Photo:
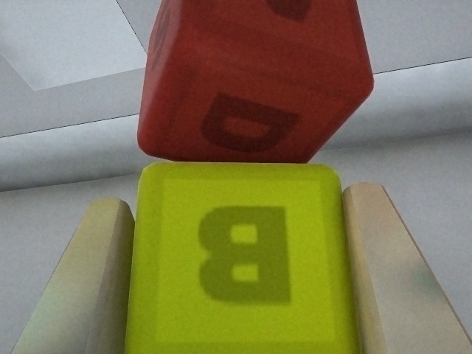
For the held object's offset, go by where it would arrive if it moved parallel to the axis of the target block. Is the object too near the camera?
No

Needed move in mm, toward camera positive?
15 mm

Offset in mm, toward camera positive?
-15 mm

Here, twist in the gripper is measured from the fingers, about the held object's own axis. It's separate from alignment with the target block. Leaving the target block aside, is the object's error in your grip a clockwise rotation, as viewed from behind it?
Yes

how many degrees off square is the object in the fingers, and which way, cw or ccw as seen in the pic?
8° cw

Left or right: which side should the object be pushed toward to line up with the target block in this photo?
right

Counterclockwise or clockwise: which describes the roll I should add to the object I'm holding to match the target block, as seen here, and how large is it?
Clockwise, 19°.

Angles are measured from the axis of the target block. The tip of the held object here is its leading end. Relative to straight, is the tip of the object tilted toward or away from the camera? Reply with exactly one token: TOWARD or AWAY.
TOWARD

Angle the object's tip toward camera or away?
away
